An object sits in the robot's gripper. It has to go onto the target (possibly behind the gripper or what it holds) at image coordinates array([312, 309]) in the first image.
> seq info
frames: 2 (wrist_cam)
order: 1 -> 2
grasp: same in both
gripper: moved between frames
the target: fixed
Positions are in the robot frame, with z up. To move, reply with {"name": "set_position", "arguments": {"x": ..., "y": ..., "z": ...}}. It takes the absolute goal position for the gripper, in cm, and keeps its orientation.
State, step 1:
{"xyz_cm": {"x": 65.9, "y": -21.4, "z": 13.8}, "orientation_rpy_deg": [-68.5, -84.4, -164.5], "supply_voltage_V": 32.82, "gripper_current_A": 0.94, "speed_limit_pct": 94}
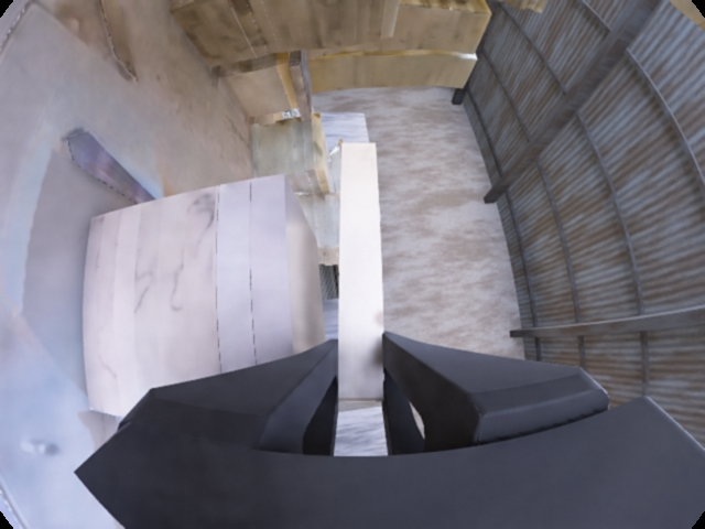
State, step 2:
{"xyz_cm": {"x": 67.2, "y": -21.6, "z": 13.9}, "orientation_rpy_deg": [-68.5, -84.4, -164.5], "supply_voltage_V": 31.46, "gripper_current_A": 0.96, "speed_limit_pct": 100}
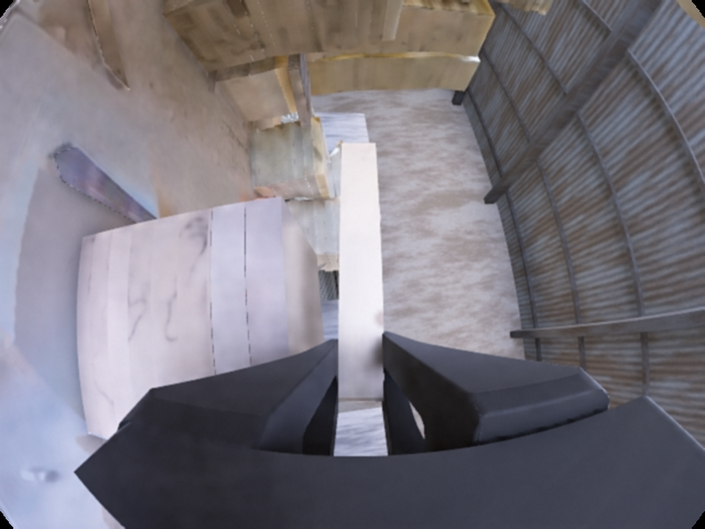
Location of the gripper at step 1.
{"x": 65.9, "y": -21.4, "z": 13.8}
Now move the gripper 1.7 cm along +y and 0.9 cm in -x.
{"name": "set_position", "arguments": {"x": 66.3, "y": -19.9, "z": 13.9}}
